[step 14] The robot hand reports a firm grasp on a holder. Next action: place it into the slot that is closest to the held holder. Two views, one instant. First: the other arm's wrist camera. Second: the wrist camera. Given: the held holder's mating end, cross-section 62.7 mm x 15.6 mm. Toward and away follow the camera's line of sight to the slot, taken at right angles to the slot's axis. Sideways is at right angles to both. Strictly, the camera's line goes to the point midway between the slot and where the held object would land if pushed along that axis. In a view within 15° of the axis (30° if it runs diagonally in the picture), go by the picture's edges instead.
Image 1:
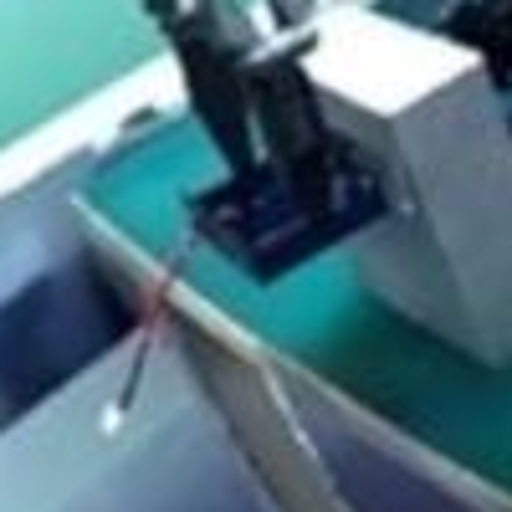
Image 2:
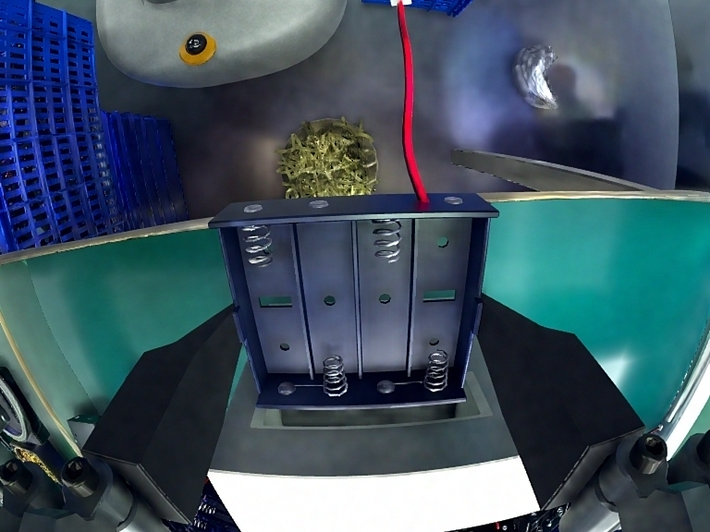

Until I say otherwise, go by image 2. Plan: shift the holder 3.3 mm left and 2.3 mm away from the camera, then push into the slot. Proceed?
Not yet. That move goes the wrong way. Swing the holder's tail end 4 deg away from the camera, pivoting on its leading end. Move the holder 3.3 mm right and 2.3 mm away from the camera. Then guide it straight in.

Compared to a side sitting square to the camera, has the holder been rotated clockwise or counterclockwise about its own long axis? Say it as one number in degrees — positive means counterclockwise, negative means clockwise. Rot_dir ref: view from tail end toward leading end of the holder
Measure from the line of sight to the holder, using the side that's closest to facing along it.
-1

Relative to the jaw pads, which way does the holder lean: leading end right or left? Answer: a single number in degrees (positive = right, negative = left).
0
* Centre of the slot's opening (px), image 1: (357, 161)
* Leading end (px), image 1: (345, 167)
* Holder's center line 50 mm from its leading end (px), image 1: (236, 227)
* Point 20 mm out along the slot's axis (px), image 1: (315, 188)
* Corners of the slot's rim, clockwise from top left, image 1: (309, 114), (389, 158), (410, 211), (328, 164)
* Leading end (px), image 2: (360, 392)
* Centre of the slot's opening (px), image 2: (371, 401)
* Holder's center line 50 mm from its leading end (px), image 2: (354, 238)
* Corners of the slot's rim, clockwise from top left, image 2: (273, 382), (463, 374), (481, 414), (262, 425)
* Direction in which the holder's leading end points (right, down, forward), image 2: [0.04, 0.90, 0.43]
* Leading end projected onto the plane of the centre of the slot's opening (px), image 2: (361, 406)
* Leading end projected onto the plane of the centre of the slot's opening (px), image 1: (358, 158)
